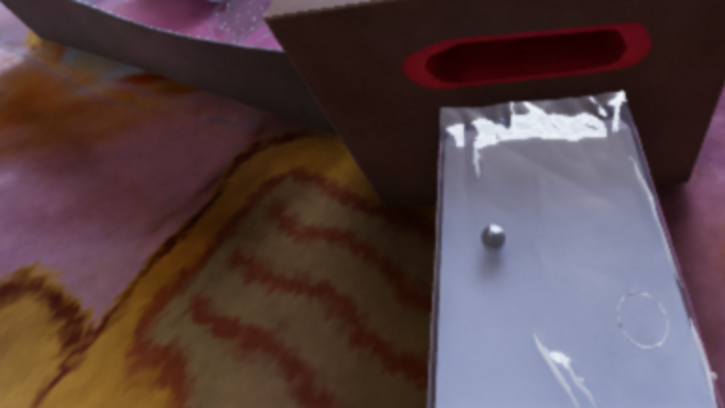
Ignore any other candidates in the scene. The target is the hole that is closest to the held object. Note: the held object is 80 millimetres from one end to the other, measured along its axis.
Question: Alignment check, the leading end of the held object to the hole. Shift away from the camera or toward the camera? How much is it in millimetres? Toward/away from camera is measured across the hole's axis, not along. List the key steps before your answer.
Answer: Leading end at (530, 99), hole at (524, 56)
Gap along the axis ≈ 5.6 mm
Pushed straight in, it lands at (527, 81)
Its miss has a component of 24.5 px away from the camera
Scale that way ≈ 3.42 px/mm
Offset = 24.5 / 3.42 = 7.2 mm
Answer: Toward, 7.2 mm
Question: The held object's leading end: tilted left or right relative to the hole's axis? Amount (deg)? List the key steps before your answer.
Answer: Leading end at (530, 99)
30 mm back along its center line: (548, 251)
If it were straight, that would be at (552, 242)
The difference has a component of 5.1 px left
At about 6.39 px/mm, that's 5.1 / 6.39 = 0.8 mm
Its back end leans asin(0.8 / 30) = 2° that way, so its leading end points right
Answer: Right, 2 degrees
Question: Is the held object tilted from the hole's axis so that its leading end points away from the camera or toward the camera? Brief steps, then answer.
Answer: If it were straight, the held object would be seen about 48° from end-on
It's seen about 55° from end-on
Its back end leans 55 - 48 = 7° away from the camera, so its leading end points toward the camera
Answer: Toward
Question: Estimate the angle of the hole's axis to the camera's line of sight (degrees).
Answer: 41 degrees
